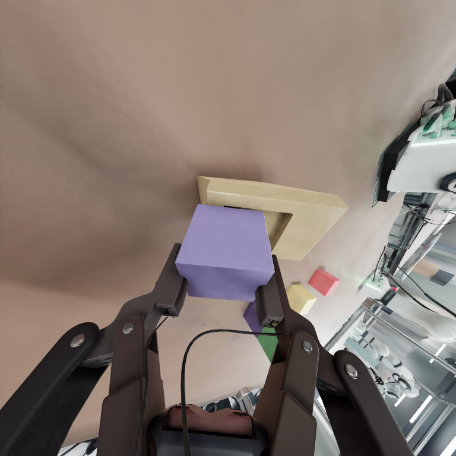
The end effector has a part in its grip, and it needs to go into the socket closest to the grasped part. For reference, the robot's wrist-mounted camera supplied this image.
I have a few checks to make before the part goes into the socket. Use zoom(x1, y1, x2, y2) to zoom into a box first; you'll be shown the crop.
zoom(80, 120, 290, 330)
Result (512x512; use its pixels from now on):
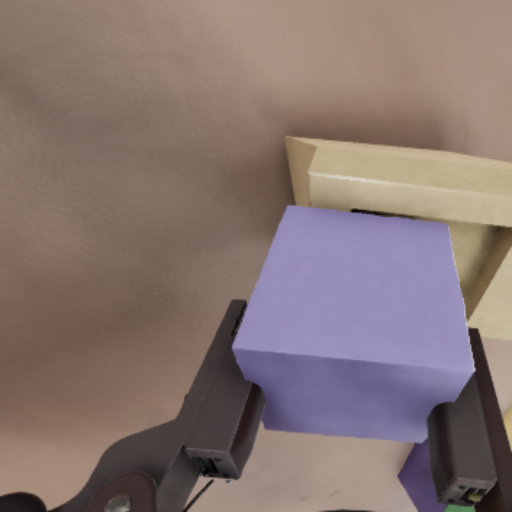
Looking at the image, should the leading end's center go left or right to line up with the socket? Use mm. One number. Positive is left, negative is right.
-24.4
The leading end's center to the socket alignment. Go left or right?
Right
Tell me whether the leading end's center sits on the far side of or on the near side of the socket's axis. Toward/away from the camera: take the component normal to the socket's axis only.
Near side
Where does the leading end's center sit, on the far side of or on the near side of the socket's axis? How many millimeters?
6.2 mm to the near side
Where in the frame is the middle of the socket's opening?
(418, 274)
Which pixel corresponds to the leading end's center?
(361, 266)
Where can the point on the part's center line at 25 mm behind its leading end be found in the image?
(356, 314)
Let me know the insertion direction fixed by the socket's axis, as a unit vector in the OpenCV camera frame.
[0.07, -0.71, 0.70]
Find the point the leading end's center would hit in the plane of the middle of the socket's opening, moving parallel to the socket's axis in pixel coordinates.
(361, 263)
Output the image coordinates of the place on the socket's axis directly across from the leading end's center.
(418, 277)
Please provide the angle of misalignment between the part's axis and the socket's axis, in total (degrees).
0
